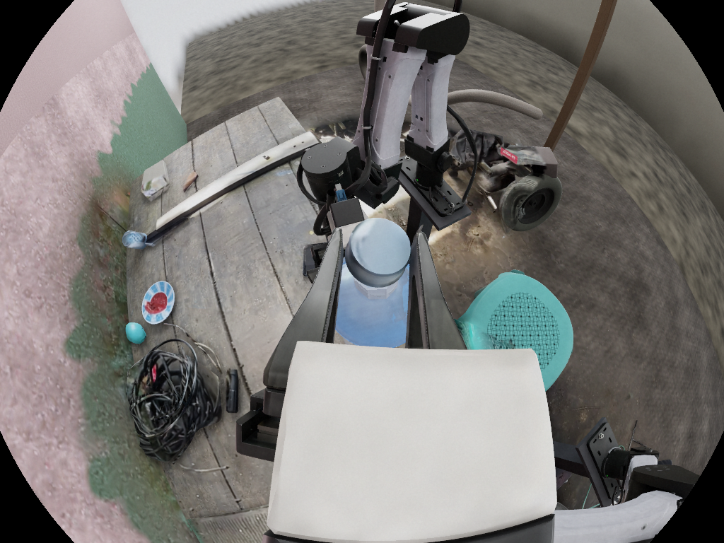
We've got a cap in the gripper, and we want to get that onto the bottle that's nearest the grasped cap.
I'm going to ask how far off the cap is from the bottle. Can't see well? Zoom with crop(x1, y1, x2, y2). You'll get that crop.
crop(320, 210, 420, 310)
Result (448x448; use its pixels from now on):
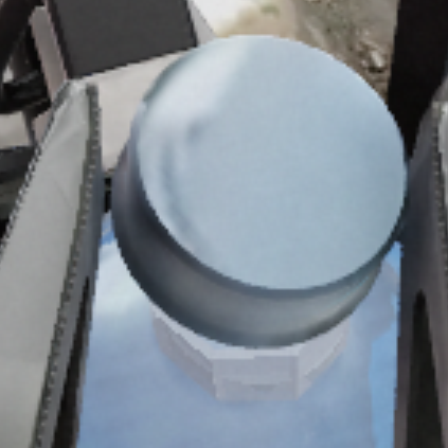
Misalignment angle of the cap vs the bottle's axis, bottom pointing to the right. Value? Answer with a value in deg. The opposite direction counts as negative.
-12
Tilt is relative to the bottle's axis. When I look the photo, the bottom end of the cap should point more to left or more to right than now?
right
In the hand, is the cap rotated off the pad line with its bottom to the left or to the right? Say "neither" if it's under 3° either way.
Left
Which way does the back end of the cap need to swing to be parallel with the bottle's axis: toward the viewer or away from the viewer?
Away
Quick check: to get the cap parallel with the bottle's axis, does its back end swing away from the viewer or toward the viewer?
Away
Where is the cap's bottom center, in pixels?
(249, 214)
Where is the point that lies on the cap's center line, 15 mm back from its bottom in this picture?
(274, 172)
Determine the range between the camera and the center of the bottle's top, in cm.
16.0 cm
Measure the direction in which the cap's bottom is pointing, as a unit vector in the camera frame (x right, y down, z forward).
[-0.14, 0.26, 0.96]
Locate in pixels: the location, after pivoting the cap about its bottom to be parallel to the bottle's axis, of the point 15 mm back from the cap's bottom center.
(245, 152)
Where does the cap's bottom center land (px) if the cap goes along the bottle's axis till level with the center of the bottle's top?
(252, 261)
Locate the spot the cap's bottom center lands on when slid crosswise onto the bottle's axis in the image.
(246, 215)
